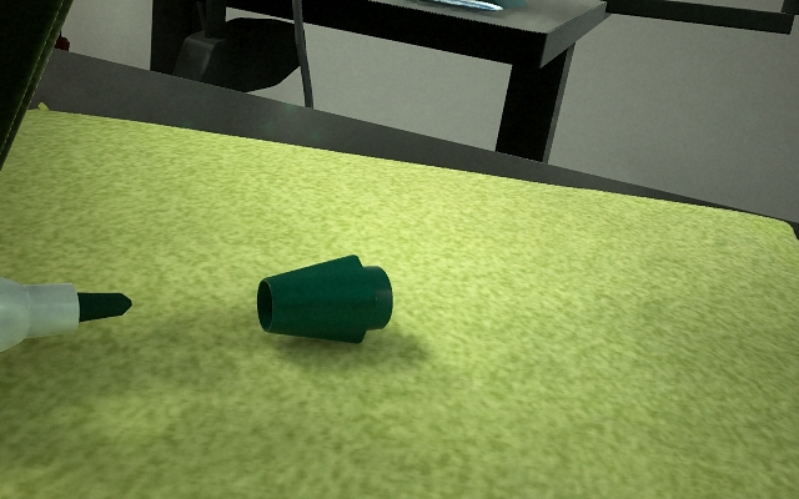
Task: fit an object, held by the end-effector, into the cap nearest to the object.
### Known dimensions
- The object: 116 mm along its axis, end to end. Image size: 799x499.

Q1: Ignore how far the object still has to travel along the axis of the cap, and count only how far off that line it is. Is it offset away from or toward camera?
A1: Away
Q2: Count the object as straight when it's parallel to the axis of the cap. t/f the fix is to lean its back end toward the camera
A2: false
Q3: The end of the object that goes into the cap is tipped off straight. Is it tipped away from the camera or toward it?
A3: away
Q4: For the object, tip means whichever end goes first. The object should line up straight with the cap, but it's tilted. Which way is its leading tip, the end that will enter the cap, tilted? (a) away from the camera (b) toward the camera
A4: a
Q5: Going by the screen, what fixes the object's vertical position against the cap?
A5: Bring it lower
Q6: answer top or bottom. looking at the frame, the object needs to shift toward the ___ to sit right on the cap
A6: bottom
